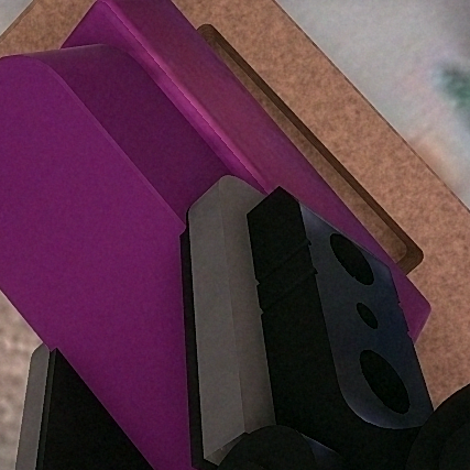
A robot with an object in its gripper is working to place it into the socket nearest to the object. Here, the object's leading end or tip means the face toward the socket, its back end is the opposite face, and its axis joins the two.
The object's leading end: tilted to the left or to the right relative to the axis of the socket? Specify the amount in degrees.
20° right

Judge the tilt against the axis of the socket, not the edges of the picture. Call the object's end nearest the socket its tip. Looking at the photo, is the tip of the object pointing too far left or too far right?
It's pointing too far right.

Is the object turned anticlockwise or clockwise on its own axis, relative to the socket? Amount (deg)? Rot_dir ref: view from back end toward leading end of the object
2° clockwise

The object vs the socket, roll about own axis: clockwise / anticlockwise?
clockwise

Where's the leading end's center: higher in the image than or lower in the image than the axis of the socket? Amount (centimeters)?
0.26 cm lower

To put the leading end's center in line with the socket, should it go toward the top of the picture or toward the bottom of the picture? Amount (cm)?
0.26 cm up

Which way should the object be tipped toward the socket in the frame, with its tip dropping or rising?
dropping

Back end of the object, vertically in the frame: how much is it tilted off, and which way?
12°, down
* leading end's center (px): (226, 213)
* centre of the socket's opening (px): (256, 195)
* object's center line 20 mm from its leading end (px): (172, 247)
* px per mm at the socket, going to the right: 5.1
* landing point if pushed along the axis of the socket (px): (229, 208)
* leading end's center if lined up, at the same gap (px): (260, 197)
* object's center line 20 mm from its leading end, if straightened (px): (223, 217)
